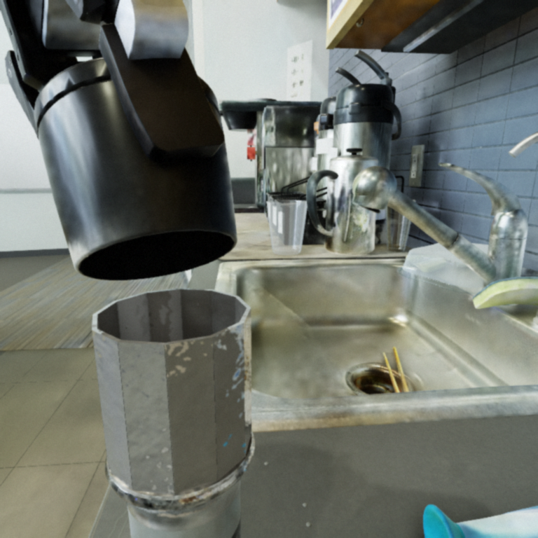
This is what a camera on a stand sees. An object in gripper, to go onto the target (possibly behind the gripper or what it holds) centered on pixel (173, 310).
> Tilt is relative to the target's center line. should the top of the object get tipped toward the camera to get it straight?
yes
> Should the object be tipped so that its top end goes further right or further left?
right
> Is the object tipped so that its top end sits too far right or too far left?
left
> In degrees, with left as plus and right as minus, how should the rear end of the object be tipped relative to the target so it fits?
-6.9°
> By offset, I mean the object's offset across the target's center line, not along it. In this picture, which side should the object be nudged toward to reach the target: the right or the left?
It should be nudged toward the right.
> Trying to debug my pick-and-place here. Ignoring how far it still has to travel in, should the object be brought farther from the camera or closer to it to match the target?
Closer
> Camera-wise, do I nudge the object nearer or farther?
nearer
